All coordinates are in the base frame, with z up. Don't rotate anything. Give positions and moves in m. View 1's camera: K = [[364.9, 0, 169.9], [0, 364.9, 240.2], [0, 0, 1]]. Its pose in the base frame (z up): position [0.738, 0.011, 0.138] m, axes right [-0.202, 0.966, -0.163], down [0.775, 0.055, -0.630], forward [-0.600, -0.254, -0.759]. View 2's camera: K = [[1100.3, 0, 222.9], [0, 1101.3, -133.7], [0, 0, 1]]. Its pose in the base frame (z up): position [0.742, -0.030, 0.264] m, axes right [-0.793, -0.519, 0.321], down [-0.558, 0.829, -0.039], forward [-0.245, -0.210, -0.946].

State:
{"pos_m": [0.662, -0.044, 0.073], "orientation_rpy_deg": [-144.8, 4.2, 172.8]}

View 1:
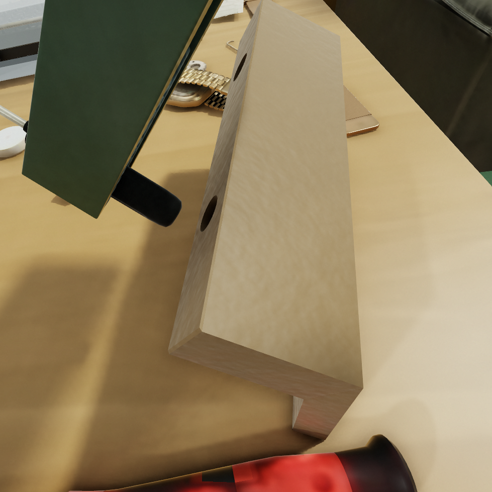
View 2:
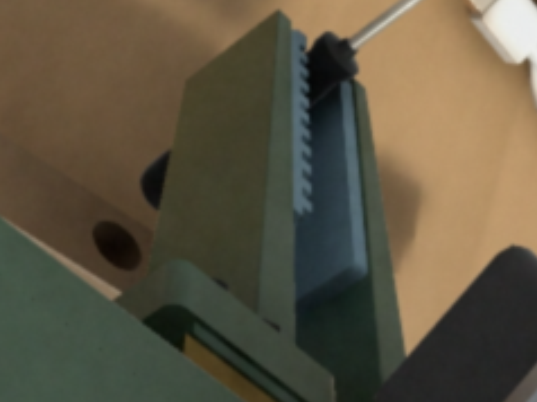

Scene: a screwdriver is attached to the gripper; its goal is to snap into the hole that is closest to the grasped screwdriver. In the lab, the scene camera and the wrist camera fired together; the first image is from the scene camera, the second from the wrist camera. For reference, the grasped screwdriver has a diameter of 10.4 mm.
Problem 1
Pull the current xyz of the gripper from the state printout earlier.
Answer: [0.662, -0.044, 0.073]
